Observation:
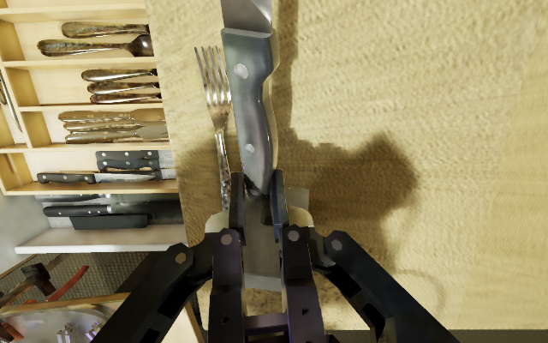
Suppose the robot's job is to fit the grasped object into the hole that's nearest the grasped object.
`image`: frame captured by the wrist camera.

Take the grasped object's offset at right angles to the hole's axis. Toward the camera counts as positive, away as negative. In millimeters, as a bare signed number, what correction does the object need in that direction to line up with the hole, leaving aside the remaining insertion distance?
11.2

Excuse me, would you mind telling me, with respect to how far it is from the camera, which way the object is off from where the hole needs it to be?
Too far from the camera

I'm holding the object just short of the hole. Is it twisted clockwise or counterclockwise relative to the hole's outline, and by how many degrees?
Clockwise, 12 degrees.

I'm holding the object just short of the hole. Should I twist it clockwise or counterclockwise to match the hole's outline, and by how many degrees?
Counterclockwise, 12 degrees.

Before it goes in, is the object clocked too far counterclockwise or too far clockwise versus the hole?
clockwise

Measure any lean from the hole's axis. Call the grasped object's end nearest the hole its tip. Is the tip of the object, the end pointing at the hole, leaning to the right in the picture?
No

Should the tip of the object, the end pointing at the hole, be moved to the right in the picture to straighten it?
Yes

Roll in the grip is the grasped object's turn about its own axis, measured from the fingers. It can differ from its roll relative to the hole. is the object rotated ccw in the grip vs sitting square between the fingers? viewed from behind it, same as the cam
no

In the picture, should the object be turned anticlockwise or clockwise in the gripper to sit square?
anticlockwise

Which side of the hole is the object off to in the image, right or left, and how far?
Left, 9.2 mm

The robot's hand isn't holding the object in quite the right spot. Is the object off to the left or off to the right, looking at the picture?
It's off to the left.
